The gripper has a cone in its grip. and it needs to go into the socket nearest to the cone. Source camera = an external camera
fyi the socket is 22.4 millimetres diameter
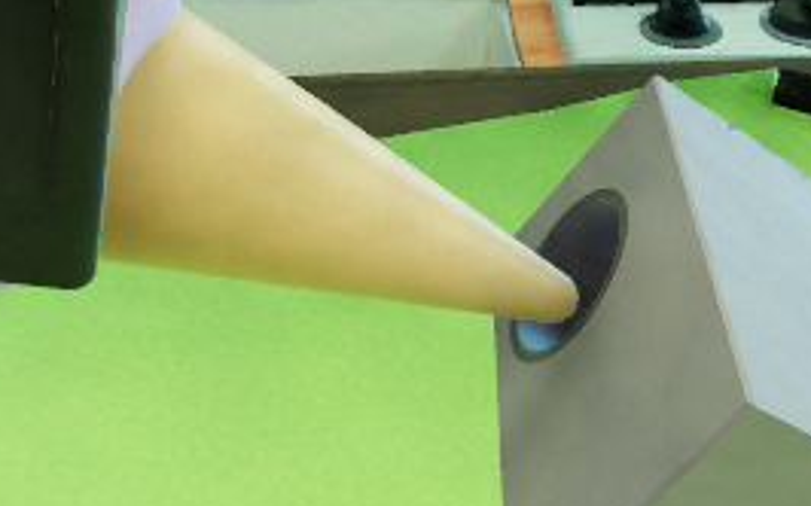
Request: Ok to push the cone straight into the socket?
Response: Not yet. Swing the cone's rear end 5 degrees toward the top of the picture, pivoting on its leading end. Move the cone 0.32 cm toward the top of the picture and 1.10 cm away from the viewer. Then slide it straight in.
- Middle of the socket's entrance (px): (567, 273)
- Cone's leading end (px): (574, 305)
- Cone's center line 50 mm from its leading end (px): (169, 145)
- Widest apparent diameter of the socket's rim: 169 px
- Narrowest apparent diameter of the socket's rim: 70 px
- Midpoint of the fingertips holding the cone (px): (61, 160)
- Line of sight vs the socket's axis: 65 degrees
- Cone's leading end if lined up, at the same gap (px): (554, 266)
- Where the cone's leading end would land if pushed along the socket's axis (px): (587, 312)
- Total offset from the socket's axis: 1.15 cm
